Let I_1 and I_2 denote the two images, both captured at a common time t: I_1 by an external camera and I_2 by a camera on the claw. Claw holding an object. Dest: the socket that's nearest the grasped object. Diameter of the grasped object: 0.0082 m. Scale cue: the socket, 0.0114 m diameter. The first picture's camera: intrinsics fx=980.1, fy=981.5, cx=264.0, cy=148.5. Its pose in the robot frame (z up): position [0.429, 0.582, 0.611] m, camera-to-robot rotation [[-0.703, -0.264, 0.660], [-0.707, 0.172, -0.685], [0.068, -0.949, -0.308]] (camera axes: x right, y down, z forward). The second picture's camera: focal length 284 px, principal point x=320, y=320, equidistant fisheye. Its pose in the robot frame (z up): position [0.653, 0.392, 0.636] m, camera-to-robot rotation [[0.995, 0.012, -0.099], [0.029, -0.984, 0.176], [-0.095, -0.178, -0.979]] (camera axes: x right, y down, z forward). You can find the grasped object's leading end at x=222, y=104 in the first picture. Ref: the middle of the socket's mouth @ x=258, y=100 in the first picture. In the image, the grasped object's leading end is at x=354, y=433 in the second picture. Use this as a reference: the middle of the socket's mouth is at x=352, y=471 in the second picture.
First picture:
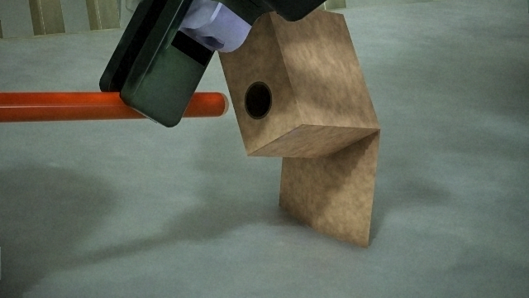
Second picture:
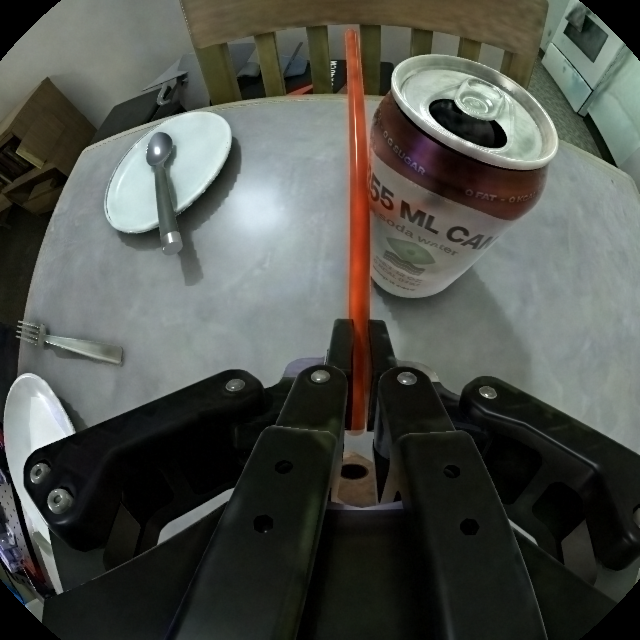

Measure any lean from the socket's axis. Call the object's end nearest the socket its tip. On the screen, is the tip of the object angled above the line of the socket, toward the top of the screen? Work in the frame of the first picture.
Yes
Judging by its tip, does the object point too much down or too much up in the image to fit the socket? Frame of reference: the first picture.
up
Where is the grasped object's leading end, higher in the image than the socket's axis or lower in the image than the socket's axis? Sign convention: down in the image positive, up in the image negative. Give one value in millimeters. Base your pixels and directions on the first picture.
2
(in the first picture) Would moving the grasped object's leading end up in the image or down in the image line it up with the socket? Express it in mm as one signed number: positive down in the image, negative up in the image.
-2
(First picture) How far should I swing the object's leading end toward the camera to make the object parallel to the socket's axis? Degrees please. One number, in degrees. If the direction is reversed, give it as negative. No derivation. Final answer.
-1
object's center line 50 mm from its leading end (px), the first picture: x=98, y=106
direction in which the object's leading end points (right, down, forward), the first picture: [0.70, -0.04, 0.71]
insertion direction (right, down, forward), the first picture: [0.68, 0.02, 0.73]
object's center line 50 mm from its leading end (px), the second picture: x=359, y=305
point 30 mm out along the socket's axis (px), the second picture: x=356, y=403
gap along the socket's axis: 17 mm
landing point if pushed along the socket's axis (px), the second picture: x=352, y=468
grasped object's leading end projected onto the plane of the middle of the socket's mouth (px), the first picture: x=256, y=107
